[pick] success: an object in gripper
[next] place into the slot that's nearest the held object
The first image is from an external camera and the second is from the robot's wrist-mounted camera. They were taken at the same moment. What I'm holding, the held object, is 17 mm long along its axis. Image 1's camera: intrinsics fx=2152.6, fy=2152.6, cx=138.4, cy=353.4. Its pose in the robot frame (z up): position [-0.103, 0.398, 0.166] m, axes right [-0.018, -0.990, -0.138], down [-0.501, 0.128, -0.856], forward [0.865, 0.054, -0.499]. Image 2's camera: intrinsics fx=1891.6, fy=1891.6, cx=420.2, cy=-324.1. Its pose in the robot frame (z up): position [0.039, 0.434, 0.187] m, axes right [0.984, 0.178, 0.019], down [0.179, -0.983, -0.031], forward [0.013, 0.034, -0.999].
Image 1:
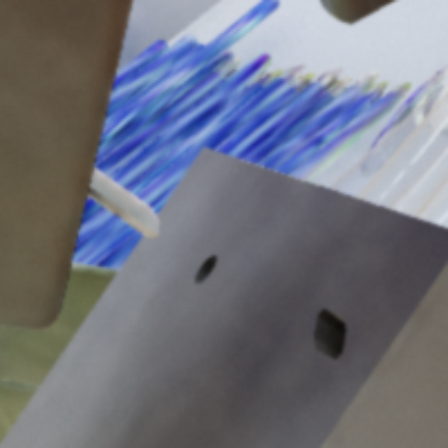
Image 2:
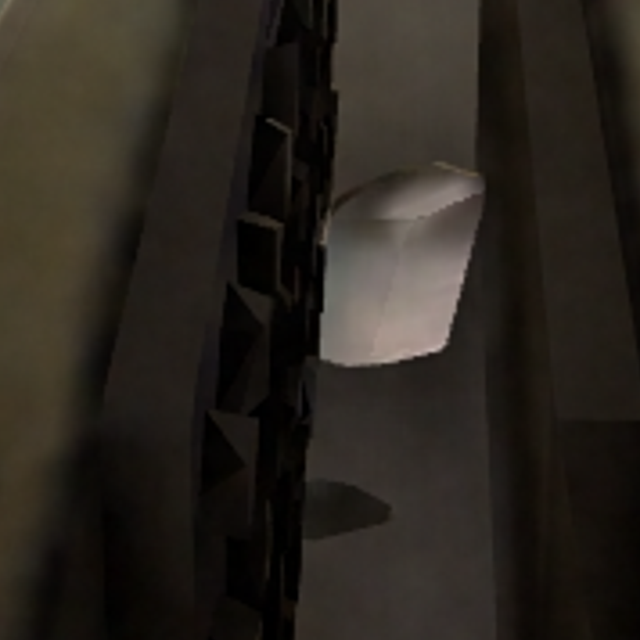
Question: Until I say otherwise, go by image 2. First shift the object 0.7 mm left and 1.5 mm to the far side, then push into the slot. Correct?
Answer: No. That move goes the wrong way. Shift the object 0.7 mm left and 1.5 mm to the near side. Then push it straight in.
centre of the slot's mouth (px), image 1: (329,333)
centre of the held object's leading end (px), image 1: (154,226)
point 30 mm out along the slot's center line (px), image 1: (22,114)
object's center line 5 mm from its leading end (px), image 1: (102,189)
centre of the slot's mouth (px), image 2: (316,509)
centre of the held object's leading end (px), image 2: (369,353)
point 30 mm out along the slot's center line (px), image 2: (383,241)
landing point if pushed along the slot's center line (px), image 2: (334,485)
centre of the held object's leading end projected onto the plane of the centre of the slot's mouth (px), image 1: (316,341)
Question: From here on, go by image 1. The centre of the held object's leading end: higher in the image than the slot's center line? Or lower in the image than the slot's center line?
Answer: lower
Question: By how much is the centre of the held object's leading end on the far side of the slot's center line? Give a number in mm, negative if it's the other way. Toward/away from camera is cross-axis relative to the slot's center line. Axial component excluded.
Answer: 1.3
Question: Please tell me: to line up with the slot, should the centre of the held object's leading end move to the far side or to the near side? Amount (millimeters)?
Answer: near side, 1.3 mm
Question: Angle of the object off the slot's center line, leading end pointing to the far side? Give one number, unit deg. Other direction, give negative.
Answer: 0
